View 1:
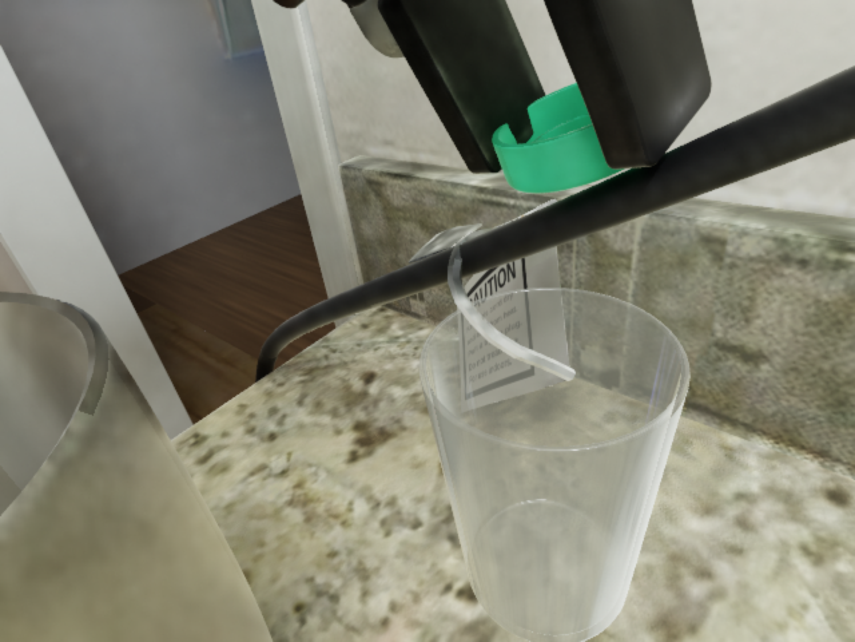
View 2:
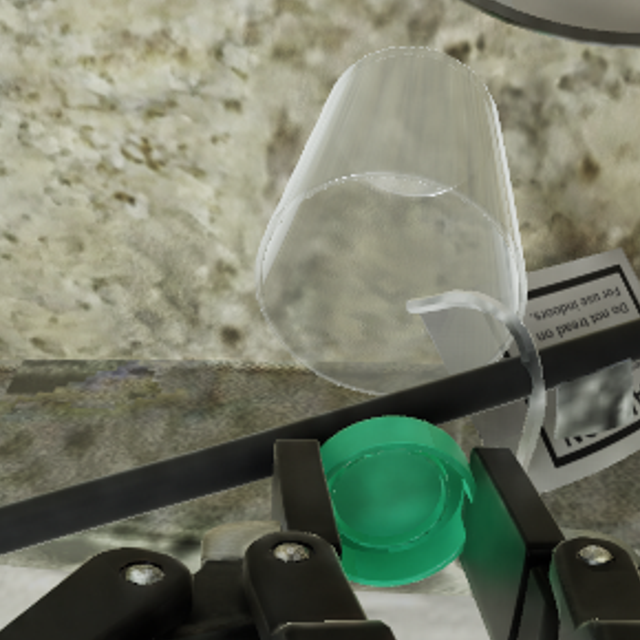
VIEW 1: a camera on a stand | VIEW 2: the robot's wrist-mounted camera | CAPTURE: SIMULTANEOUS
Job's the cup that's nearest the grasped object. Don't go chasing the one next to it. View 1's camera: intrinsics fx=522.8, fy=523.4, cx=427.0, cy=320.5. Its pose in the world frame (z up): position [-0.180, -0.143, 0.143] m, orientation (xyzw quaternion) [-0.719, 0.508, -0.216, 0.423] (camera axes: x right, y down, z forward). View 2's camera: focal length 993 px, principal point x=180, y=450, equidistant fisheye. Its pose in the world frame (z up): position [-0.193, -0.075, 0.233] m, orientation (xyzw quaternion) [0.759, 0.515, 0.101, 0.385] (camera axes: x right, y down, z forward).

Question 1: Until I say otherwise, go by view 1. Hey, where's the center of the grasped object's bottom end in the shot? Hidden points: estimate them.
x=584, y=154

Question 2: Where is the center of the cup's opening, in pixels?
x=547, y=352

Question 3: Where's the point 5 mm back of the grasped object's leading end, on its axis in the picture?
x=577, y=129

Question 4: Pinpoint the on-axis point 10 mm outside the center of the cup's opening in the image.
x=547, y=311

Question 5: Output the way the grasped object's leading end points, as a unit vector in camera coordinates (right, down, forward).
[0.41, 0.77, 0.50]

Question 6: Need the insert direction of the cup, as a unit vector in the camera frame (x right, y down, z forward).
[0.12, 0.83, 0.55]

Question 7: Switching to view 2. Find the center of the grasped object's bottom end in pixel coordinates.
x=386, y=487

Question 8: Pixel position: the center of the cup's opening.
x=389, y=293

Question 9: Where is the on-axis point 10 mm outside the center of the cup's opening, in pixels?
x=384, y=324

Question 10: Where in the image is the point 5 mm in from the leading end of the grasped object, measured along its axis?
x=389, y=504

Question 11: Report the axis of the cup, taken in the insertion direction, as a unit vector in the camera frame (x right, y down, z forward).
[0.24, -0.69, 0.68]

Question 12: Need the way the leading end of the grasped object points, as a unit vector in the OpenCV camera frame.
[0.05, -0.54, 0.84]

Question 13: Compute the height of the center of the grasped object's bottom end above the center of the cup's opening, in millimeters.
35 mm

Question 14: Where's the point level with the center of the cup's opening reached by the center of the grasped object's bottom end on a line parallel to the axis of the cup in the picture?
x=403, y=362

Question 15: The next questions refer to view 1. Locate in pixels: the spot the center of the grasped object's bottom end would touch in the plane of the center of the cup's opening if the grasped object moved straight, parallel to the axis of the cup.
x=576, y=310

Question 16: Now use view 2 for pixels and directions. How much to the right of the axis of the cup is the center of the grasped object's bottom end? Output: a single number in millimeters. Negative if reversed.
4

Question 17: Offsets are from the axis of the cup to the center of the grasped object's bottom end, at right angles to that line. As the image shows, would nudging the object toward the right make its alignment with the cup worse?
Yes

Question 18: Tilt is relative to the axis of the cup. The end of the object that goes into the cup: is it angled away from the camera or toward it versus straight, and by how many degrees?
Away from the camera, 13°

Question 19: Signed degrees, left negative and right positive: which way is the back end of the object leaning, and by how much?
+12°

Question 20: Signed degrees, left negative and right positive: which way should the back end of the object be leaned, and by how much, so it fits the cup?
-12°

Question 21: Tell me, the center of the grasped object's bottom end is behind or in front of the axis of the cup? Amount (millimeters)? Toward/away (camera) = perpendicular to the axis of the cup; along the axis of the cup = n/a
Behind, 16 mm

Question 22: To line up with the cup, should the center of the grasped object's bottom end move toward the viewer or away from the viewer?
Toward

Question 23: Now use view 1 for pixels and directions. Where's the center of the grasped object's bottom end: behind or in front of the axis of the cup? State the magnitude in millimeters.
Behind, 16 mm

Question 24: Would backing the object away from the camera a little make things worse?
Yes
